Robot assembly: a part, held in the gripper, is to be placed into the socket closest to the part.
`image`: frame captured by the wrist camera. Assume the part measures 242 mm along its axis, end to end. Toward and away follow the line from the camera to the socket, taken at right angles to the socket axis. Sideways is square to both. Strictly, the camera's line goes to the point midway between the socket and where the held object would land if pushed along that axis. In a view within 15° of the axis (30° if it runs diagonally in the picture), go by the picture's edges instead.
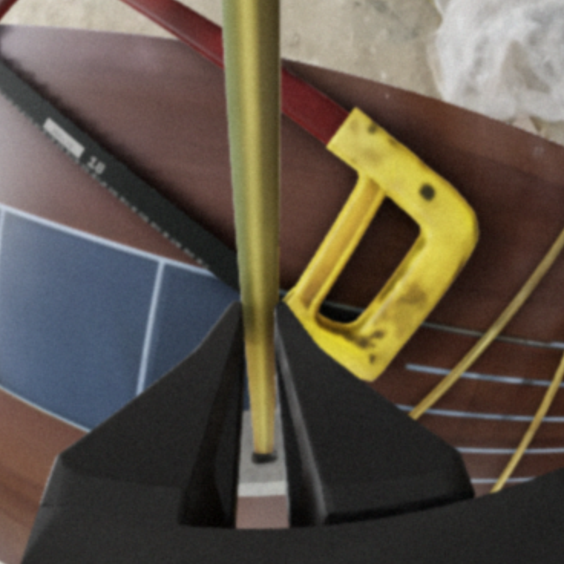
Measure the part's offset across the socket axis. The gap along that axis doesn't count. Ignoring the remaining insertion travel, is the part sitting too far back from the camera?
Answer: No.

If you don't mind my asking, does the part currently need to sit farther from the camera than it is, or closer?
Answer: farther

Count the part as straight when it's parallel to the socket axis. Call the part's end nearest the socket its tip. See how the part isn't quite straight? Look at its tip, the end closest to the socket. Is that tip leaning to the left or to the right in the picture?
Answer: Left

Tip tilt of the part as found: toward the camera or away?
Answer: As found, the tip is tilted 15° away from the camera.
